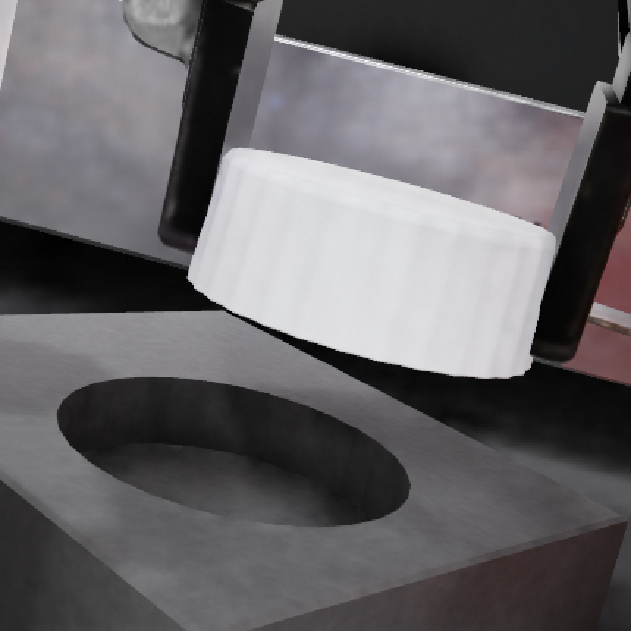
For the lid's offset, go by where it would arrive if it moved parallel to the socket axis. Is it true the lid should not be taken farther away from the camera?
Yes
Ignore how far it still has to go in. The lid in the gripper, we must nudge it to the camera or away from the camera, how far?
To the camera, 3.4 mm.
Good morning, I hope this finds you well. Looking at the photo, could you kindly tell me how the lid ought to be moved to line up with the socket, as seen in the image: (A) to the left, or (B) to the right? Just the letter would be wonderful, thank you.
A
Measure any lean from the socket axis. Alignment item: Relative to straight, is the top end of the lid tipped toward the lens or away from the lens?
The top end is tipped 2.9° away from the lens.
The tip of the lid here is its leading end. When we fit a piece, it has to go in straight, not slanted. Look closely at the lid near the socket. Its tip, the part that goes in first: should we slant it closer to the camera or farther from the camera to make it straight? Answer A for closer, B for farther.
B
